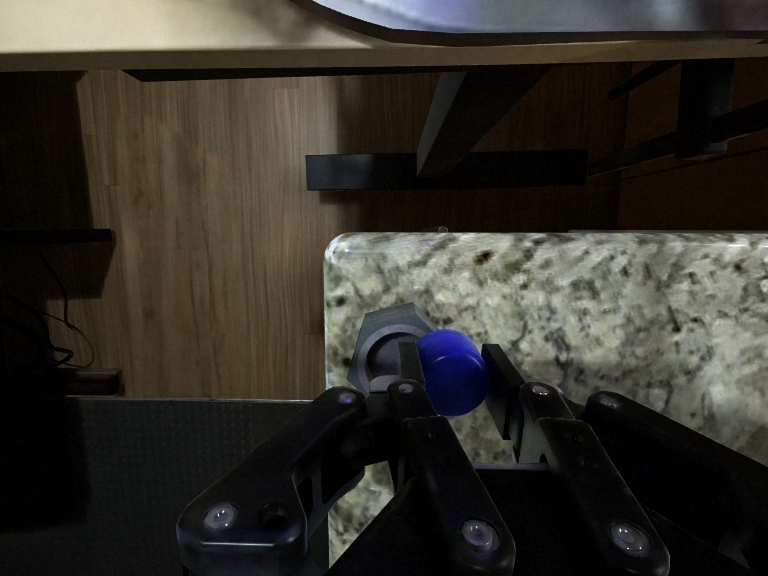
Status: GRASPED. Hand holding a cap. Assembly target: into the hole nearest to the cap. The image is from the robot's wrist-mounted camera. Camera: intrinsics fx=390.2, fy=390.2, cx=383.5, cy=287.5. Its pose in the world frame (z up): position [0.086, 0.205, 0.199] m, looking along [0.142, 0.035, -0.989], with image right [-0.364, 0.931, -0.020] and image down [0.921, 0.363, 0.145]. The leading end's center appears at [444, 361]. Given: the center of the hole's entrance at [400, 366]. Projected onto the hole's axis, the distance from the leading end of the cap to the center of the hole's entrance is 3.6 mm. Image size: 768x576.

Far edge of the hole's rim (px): [408, 399]
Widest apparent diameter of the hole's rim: 71 px
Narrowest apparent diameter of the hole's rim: 68 px
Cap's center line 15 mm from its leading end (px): [450, 377]
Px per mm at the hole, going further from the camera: 2.1
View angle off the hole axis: 20°
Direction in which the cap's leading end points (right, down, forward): [-0.02, -0.26, 0.97]
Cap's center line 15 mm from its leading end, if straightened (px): [449, 373]
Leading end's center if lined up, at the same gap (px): [400, 369]
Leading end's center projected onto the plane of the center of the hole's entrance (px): [443, 358]
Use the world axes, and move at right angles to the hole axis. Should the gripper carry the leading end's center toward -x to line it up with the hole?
No
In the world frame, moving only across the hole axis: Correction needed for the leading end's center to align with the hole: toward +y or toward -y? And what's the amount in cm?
1.65 cm -y
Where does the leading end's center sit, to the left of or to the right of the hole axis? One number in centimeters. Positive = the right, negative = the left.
1.96
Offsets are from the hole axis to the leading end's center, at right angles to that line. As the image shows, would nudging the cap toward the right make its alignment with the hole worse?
Yes
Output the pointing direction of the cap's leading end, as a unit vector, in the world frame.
[-0.10, -0.08, -0.99]
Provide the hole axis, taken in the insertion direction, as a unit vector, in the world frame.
[0.00, 0.00, -1.00]
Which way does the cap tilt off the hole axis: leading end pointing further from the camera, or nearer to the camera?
Nearer
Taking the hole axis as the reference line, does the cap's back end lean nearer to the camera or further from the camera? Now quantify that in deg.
7° further
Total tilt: 7°
